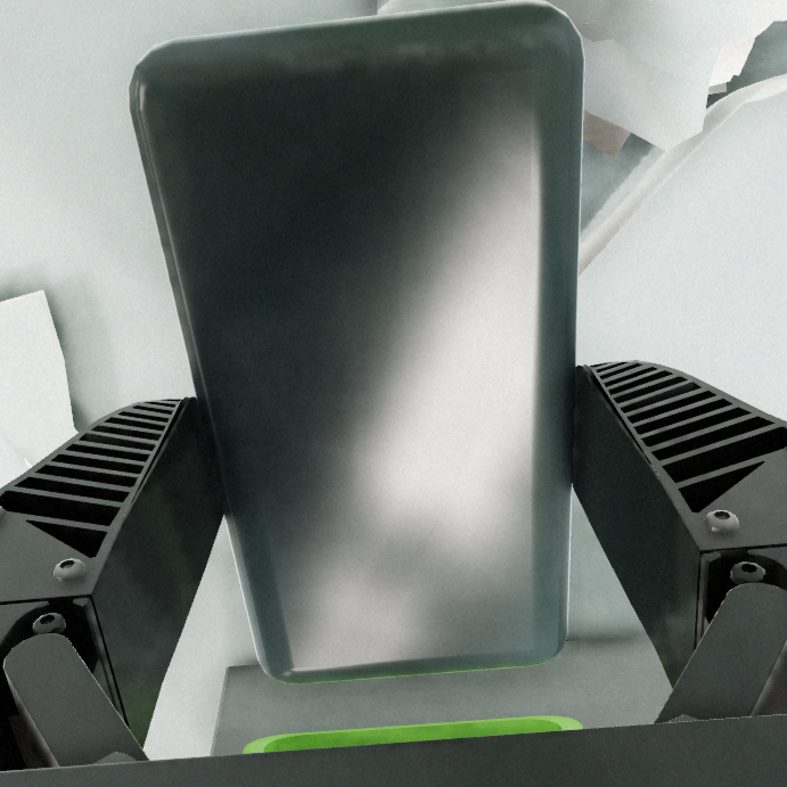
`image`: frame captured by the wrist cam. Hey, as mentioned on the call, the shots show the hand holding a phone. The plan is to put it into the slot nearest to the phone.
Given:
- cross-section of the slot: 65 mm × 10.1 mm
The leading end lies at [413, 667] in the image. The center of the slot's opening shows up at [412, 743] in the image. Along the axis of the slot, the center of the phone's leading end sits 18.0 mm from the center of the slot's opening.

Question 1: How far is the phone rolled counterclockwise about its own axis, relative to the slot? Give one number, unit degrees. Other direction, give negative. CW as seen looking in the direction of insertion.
-1

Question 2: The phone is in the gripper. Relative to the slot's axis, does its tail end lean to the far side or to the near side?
near side

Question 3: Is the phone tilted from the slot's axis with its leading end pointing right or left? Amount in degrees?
1° right

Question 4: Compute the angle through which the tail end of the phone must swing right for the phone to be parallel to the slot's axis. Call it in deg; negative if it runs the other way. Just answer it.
1

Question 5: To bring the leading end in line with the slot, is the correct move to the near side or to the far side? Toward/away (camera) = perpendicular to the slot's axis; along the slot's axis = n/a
near side

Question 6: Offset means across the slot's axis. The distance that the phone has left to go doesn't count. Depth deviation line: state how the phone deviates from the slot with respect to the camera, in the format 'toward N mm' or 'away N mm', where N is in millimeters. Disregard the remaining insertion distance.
away 2.5 mm

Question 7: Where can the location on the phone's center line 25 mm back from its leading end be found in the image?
[404, 582]

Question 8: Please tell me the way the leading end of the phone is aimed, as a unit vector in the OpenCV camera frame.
[0.10, 0.82, 0.56]

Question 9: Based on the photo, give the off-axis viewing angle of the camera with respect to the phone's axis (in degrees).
41

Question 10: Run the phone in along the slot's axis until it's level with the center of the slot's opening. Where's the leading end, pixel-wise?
[418, 734]
